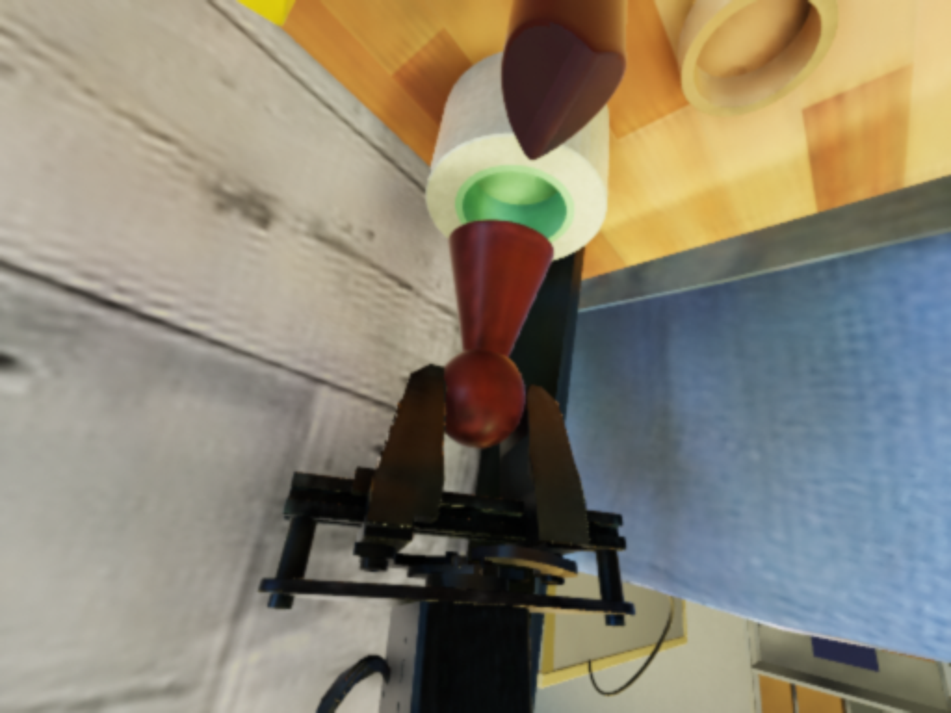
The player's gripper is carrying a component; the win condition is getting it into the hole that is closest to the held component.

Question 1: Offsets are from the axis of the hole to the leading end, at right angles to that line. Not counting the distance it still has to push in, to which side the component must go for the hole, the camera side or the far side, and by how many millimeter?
To the far side, 5 mm.
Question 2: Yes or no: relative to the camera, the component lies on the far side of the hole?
No
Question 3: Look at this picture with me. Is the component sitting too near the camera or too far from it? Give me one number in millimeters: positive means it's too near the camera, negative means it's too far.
+5 mm
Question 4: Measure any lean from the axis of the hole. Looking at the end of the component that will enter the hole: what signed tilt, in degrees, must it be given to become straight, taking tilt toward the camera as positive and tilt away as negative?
-9°
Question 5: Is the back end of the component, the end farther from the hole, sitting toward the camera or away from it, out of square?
Away from it
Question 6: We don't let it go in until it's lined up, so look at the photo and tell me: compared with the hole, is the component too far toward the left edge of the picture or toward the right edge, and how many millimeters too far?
Toward the left edge, 3 mm
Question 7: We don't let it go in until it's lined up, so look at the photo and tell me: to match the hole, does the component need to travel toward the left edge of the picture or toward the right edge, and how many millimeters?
Toward the right edge, 3 mm
